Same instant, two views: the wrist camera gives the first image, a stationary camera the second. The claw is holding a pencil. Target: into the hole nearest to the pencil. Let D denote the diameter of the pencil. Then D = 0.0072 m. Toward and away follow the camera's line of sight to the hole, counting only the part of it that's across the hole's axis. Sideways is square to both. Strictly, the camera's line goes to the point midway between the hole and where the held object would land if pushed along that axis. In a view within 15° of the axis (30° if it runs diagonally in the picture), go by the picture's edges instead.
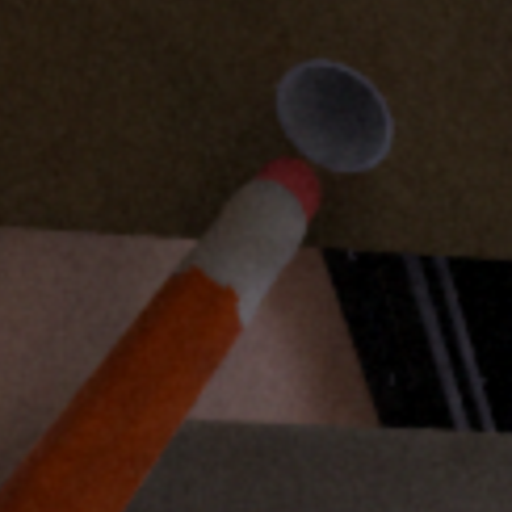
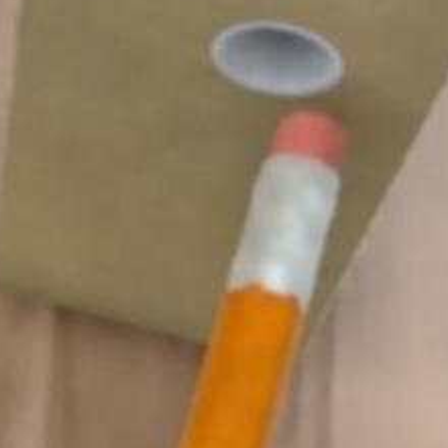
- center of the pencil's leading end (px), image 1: (293, 182)
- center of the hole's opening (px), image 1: (333, 116)
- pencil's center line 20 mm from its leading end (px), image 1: (198, 313)
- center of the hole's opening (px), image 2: (276, 60)
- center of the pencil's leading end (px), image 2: (313, 126)
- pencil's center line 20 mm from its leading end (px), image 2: (262, 312)
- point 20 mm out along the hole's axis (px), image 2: (229, 250)
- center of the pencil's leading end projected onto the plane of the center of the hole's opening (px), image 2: (321, 94)
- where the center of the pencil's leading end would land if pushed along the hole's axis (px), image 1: (308, 161)

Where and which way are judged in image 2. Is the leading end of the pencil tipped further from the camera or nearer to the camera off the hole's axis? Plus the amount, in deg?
further, 2°

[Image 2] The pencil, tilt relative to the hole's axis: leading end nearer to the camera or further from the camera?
further

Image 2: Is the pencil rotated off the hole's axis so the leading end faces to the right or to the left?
right

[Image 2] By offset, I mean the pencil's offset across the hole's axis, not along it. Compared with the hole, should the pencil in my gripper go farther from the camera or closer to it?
It should go closer to the camera.

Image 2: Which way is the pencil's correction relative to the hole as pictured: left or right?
Left

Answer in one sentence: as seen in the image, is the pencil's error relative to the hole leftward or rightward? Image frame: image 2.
Its error is rightward.
